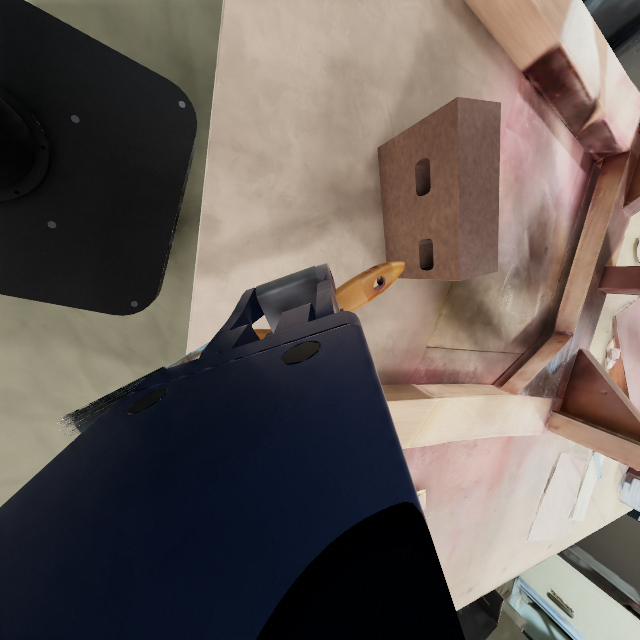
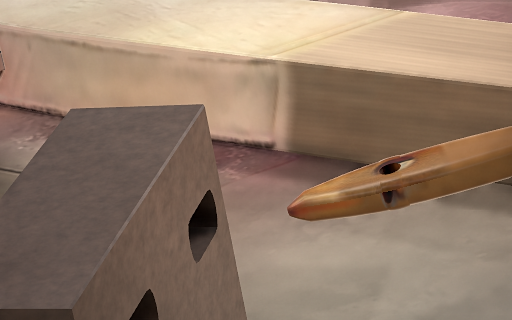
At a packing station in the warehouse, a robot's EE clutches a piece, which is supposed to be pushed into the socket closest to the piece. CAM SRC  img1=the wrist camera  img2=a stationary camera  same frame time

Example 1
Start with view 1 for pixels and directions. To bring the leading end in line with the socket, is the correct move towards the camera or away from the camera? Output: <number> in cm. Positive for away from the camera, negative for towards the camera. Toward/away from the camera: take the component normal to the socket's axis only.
0.3
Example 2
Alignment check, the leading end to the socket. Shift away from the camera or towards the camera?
Away
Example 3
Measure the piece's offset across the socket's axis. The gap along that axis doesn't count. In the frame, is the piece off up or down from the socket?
down
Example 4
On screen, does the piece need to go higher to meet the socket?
Yes
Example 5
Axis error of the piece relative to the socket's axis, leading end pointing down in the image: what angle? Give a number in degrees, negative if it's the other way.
-15
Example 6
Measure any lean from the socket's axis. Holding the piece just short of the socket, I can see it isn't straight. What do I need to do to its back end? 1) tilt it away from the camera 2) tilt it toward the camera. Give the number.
1
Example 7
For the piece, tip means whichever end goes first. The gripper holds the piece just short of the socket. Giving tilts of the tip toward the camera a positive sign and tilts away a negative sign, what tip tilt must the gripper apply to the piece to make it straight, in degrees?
+7°
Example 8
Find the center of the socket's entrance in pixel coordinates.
[426, 254]
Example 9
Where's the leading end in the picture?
[403, 263]
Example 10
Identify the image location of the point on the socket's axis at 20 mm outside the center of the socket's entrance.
[406, 258]
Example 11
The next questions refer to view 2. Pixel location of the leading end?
[288, 211]
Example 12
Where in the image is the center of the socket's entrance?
[203, 226]
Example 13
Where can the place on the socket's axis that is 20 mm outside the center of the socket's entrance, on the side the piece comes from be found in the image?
[267, 225]
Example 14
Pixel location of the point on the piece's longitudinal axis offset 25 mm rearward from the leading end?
[371, 189]
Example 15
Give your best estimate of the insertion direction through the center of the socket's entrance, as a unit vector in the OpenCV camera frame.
[-0.95, 0.02, 0.32]
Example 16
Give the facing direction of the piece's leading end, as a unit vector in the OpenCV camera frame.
[-0.95, 0.26, 0.15]
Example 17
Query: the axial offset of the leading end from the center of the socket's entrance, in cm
2.6
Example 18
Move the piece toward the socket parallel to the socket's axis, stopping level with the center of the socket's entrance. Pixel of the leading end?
[204, 212]
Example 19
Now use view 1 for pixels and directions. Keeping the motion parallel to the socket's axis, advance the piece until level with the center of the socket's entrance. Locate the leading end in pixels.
[428, 258]
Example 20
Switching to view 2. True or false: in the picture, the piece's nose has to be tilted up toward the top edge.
True
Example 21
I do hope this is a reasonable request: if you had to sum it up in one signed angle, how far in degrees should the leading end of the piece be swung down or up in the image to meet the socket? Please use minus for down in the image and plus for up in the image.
+14°
